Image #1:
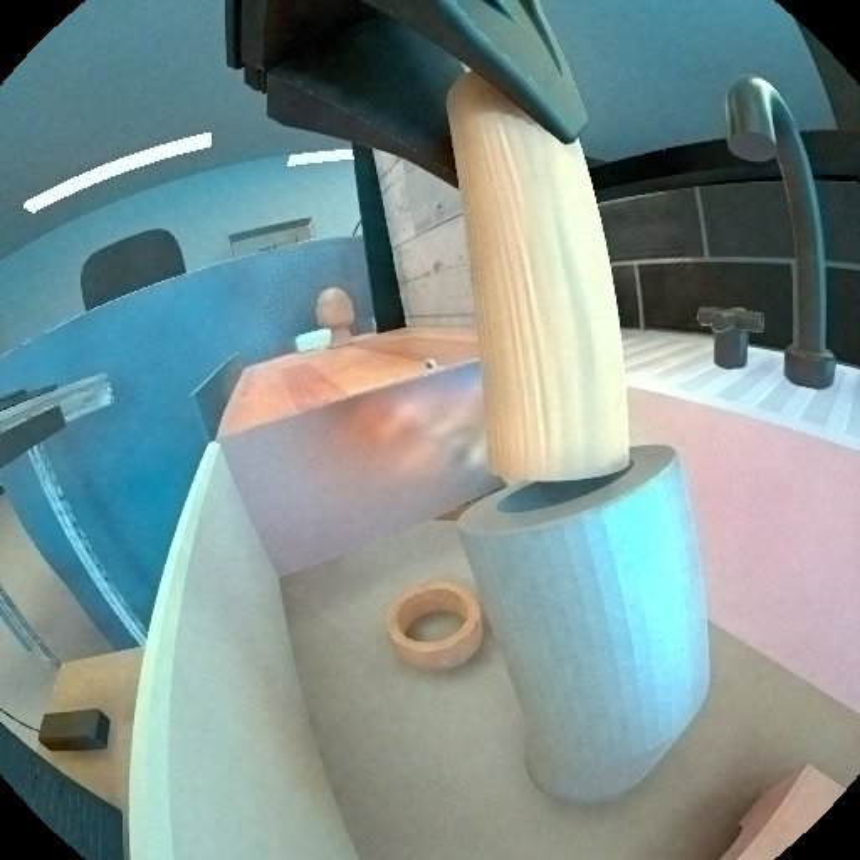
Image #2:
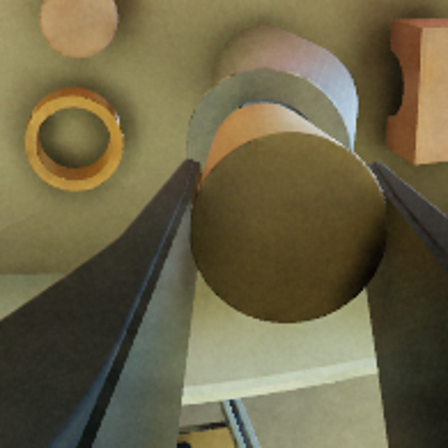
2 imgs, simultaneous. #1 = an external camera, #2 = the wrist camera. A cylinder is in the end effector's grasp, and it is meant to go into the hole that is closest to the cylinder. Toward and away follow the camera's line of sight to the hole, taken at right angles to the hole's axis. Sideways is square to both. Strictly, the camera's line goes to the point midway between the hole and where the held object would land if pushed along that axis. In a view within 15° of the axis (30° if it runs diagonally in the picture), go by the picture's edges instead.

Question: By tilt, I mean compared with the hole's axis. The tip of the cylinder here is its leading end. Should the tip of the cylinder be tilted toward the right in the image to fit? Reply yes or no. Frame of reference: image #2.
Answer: yes

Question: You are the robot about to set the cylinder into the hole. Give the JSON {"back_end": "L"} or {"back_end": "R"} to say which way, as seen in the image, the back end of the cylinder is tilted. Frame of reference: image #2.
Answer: {"back_end": "R"}

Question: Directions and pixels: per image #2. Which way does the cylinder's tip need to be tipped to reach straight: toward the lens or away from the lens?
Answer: Toward the lens, by 15°.
